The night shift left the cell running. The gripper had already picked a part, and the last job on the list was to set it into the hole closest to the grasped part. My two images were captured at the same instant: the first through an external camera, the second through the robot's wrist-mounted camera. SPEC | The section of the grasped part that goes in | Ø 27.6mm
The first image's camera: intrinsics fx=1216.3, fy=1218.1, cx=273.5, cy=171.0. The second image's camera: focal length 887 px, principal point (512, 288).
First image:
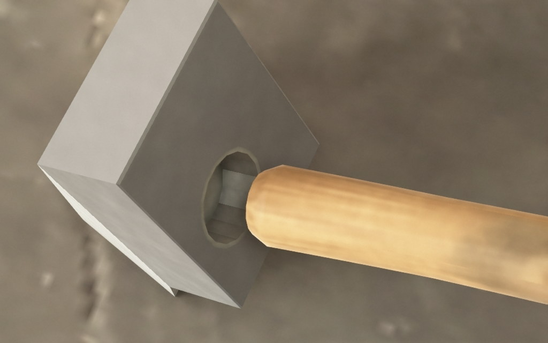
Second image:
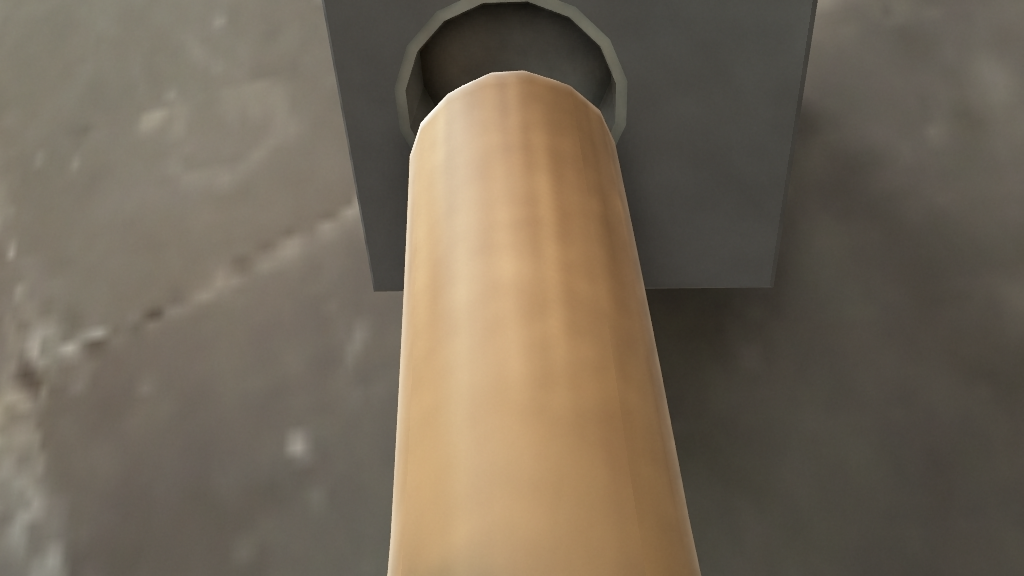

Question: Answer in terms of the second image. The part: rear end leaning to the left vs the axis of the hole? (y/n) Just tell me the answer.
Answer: No

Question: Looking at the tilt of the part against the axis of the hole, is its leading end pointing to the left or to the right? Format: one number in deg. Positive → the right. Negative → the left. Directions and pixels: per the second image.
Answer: -7.2

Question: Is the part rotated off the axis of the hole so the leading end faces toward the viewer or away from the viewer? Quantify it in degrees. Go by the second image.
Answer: 3.7° toward

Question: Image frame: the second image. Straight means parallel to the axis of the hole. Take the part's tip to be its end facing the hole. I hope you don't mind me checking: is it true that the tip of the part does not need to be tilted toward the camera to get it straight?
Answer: Yes
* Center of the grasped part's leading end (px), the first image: (260, 203)
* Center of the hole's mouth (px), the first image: (232, 198)
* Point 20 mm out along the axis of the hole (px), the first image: (280, 210)
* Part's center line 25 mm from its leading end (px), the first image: (328, 214)
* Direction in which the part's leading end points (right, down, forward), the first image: [-0.89, -0.13, 0.43]
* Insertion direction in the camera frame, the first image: [-0.82, -0.19, 0.54]
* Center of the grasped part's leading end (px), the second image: (510, 140)
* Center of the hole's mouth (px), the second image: (510, 106)
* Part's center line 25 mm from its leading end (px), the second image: (524, 251)
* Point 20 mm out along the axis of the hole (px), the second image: (502, 170)
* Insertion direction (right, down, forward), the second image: [0.05, -0.60, 0.80]
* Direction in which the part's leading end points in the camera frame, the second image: [-0.07, -0.66, 0.75]
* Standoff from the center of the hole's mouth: 12 mm
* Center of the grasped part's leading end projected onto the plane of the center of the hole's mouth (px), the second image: (514, 105)
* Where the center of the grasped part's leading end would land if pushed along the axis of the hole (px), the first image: (232, 196)

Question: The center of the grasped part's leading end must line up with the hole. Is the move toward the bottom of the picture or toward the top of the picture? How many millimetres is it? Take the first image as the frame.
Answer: 1 mm down

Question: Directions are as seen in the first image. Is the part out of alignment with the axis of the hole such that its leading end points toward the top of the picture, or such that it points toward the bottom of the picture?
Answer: Down
